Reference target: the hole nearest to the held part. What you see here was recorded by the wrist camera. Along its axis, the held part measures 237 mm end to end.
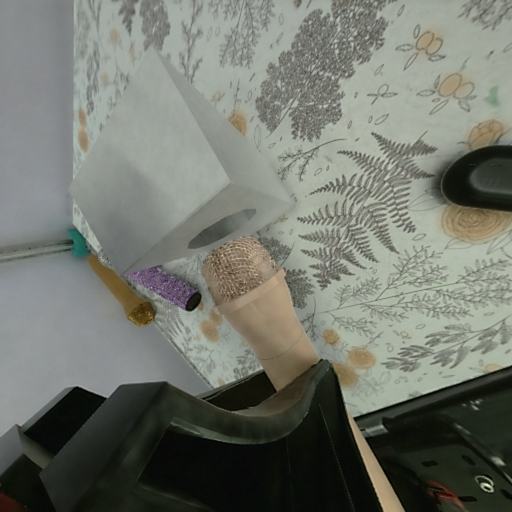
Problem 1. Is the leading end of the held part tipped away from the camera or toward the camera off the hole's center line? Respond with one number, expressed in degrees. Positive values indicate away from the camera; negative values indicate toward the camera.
-1
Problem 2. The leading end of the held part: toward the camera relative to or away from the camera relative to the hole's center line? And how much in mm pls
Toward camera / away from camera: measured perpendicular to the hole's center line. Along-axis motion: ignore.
Unclear from this view: somewhere between 12.0 mm toward and 2.0 mm away. A closer look or another angle would help.
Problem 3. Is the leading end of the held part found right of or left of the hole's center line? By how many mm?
left, 4.4 mm
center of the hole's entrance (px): (223, 230)
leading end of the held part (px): (223, 243)
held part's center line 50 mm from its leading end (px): (261, 310)
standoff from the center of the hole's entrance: 9.0 mm
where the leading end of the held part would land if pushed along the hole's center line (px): (217, 232)
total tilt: 1 deg
